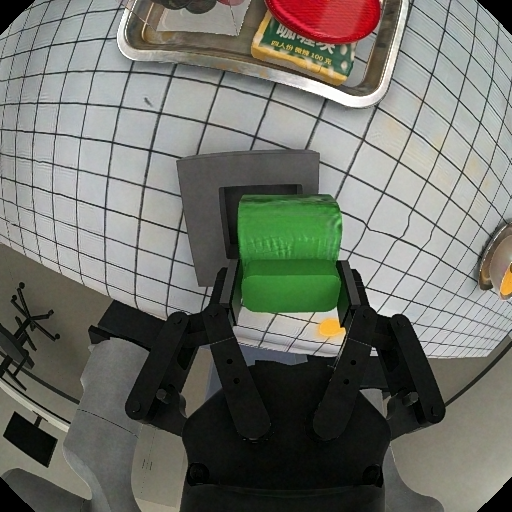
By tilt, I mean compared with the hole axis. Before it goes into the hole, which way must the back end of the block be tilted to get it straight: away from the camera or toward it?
The back end must be tilted 2° away from the camera.

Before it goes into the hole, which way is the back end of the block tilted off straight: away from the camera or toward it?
The back end is tilted 2° toward the camera.

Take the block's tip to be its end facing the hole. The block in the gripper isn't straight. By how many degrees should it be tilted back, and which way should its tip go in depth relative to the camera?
2°, tip toward the camera

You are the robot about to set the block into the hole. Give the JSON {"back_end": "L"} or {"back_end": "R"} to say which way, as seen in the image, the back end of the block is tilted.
{"back_end": "L"}

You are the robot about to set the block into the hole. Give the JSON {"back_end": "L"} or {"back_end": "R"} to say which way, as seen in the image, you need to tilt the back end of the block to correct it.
{"back_end": "R"}

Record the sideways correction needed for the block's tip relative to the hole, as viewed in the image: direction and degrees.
Left, 4°

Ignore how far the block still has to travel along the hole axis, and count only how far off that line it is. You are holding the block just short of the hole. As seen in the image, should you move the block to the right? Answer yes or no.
No

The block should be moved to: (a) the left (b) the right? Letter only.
a
